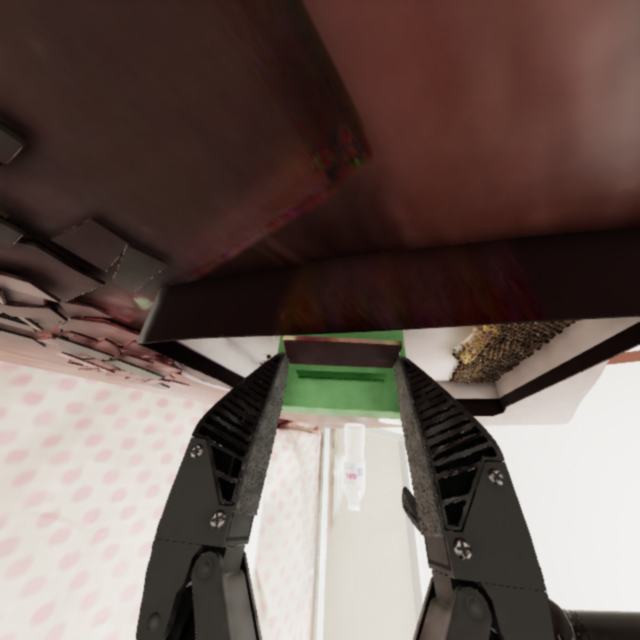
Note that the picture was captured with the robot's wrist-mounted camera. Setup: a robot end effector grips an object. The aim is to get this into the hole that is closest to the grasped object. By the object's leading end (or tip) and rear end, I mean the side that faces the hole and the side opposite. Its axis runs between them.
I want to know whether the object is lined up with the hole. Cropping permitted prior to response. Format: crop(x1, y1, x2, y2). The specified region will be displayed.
crop(270, 270, 450, 450)
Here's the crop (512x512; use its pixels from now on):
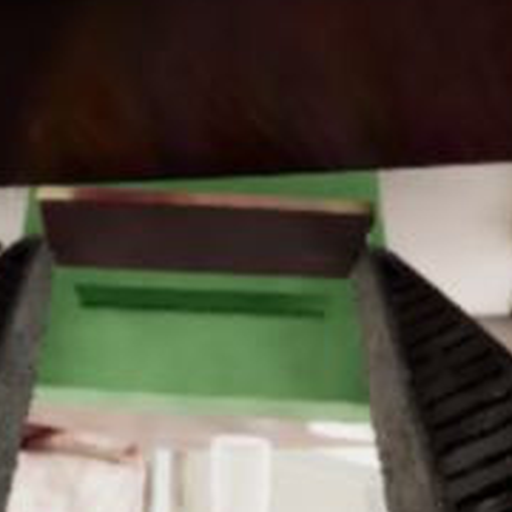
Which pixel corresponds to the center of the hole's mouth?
(199, 300)
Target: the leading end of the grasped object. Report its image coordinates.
(198, 269)
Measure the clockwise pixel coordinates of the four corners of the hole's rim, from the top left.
(72, 284), (333, 294), (334, 318), (69, 306)
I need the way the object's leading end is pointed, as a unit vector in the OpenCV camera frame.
[0.05, 0.65, 0.76]
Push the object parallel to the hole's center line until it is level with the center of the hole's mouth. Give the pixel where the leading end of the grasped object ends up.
(199, 310)
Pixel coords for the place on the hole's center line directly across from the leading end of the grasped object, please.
(198, 258)
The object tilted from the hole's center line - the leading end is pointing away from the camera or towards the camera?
Towards
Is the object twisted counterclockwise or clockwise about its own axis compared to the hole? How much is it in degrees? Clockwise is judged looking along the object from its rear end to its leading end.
Clockwise, 1°
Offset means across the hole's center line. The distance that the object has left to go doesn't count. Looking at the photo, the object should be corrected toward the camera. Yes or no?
No
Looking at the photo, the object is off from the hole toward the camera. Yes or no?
Yes
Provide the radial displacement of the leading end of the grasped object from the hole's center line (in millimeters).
2 mm
